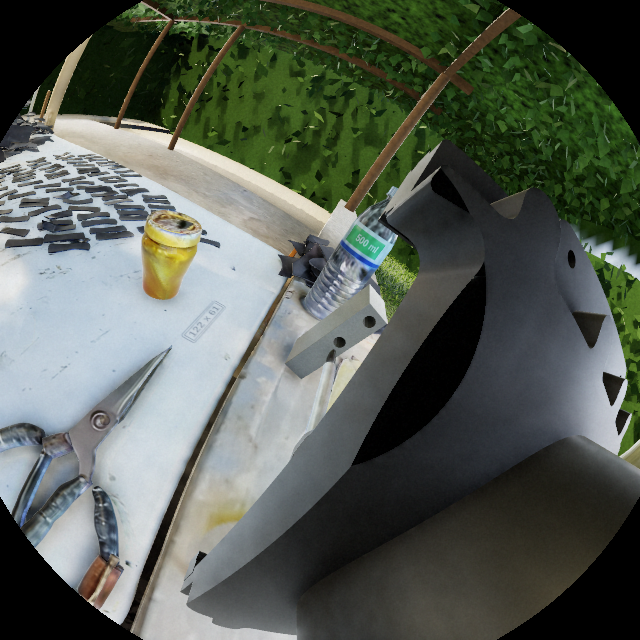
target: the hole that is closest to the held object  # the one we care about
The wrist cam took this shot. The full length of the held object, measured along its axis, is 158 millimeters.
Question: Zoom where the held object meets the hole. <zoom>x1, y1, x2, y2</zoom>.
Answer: <zoom>290, 300, 390, 400</zoom>
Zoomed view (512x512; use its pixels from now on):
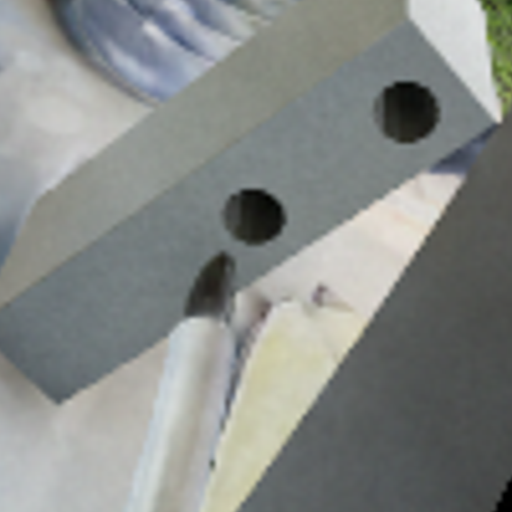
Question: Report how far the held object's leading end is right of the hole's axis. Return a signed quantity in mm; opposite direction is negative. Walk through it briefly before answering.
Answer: Leading end at (223, 260), hole at (253, 217)
Gap along the axis ≈ 14.8 mm
Pushed straight in, it lands at (234, 212)
Its miss has a component of 18.6 px left
Scale that way ≈ 5.82 px/mm
Offset = 18.6 / 5.82 = 3.2 mm
So: -3.2
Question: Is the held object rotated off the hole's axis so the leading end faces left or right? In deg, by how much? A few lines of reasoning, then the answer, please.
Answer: Leading end at (223, 260)
50 mm back along its center line: (169, 467)
If it were straight, that would be at (171, 470)
The difference has a component of 2.9 px left
At about 7.66 px/mm, that's 2.9 / 7.66 = 0.4 mm
Its back end leans asin(0.4 / 50) = 0° that way
So: 0°
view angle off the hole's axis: 33°
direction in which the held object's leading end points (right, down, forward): [0.18, -0.44, 0.88]
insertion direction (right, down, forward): [0.18, -0.45, 0.88]
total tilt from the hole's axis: 1°
